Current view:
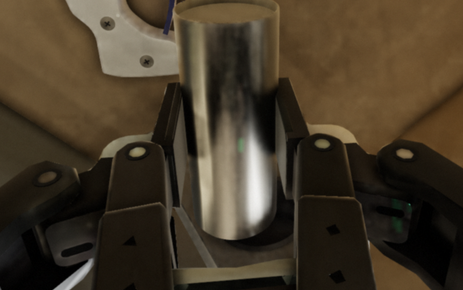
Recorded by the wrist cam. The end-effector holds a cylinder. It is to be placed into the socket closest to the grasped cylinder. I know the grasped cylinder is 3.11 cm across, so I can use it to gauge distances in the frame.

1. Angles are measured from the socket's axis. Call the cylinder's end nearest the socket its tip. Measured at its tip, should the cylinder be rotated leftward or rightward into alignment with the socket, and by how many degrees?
Rightward, 9°
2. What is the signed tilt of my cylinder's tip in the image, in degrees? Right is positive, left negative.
-9°
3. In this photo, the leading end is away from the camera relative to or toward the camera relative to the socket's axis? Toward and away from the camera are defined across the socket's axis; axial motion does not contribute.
Toward
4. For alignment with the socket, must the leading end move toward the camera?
No
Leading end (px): [235, 207]
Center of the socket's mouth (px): [262, 209]
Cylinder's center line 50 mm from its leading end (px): [230, 90]
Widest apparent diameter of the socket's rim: 87 px
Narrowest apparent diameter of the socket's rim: 64 px
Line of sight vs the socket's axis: 45°
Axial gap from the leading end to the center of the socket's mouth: 7.5 mm
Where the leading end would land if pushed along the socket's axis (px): [239, 221]
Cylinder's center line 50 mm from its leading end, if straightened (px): [205, 94]
